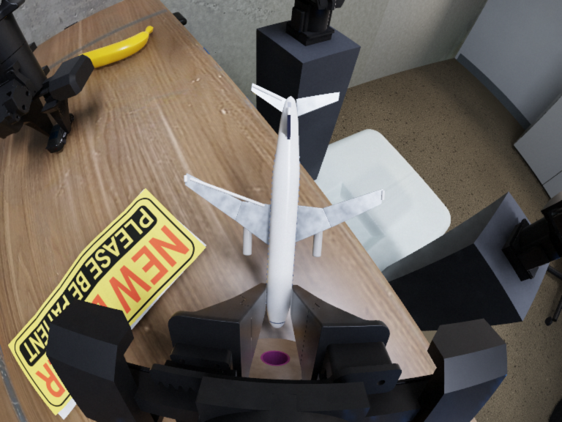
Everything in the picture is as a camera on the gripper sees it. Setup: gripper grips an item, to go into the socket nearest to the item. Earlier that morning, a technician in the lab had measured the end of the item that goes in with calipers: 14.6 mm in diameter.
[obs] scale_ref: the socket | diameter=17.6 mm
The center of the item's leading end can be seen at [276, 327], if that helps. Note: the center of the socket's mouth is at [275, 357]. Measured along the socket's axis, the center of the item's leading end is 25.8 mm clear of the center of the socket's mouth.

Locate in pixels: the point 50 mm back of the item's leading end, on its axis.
[280, 254]
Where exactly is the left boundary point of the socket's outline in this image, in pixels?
[262, 357]
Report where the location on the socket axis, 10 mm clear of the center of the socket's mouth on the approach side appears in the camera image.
[276, 345]
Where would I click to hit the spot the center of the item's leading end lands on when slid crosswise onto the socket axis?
[277, 325]
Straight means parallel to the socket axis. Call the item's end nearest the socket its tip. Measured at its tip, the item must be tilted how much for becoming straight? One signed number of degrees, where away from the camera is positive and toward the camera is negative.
-3°
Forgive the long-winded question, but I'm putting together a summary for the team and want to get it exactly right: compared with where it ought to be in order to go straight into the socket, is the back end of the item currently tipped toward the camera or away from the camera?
Toward
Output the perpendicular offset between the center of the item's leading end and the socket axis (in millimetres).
2.8 mm
